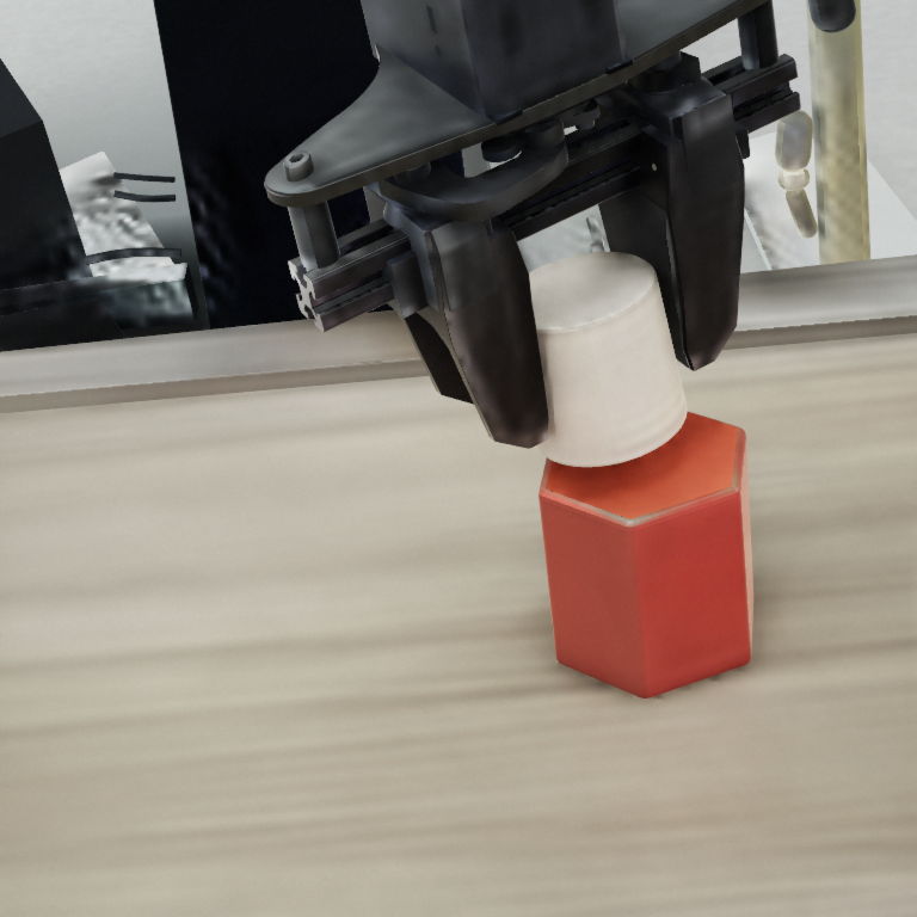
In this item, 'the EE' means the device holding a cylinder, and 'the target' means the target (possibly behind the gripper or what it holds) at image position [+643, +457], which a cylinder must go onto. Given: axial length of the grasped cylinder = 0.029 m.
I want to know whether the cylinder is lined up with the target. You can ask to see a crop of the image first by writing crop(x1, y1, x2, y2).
crop(420, 170, 870, 620)
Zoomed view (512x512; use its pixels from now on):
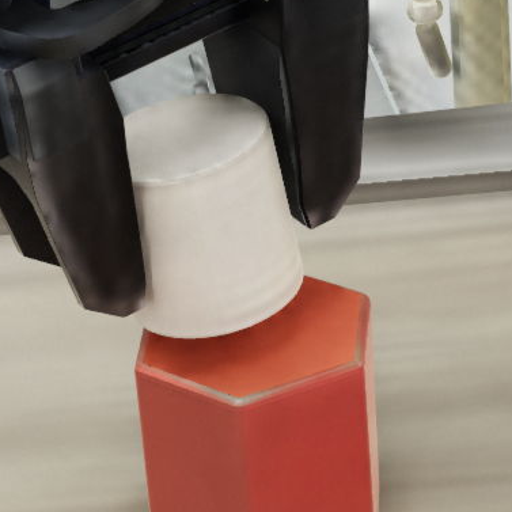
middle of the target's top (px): [253, 327]
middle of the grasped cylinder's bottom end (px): [217, 292]
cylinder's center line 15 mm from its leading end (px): [197, 213]
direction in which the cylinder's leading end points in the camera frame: [0.24, 0.84, 0.49]
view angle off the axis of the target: 58°
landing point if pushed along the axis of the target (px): [220, 320]
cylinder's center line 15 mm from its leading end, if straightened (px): [210, 213]

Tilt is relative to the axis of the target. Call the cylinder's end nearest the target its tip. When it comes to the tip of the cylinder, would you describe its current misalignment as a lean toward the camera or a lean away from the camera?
Toward

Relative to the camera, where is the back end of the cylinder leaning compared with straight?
Away from the camera

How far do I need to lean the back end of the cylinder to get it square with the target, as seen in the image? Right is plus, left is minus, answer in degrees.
8°

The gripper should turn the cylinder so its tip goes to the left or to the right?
So the tip goes to the left.

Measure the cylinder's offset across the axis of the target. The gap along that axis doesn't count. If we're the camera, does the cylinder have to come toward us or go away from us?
toward us

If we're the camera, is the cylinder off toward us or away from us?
away from us
